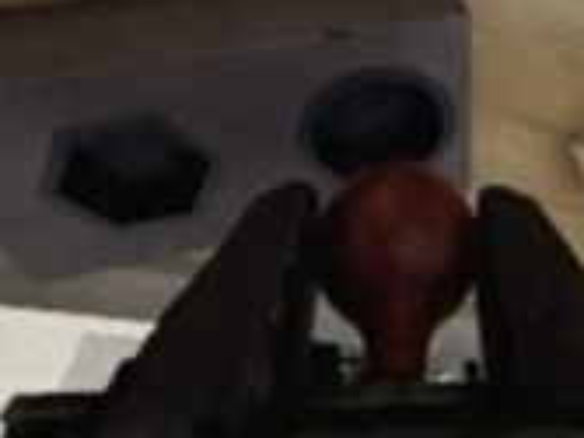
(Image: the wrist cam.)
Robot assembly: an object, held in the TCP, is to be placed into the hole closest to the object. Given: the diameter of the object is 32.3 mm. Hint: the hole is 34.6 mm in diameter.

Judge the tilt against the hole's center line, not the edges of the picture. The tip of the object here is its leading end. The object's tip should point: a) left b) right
a

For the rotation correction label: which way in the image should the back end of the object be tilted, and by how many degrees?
Right, 9°

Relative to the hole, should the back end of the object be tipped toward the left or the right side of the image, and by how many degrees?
Toward the right side, 9 degrees

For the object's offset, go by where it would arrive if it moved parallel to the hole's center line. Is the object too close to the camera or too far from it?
Too close

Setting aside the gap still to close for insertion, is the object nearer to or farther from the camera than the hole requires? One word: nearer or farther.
nearer

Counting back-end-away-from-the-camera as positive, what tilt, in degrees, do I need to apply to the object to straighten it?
11 degrees

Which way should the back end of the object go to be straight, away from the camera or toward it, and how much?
Away from the camera, 11 degrees.
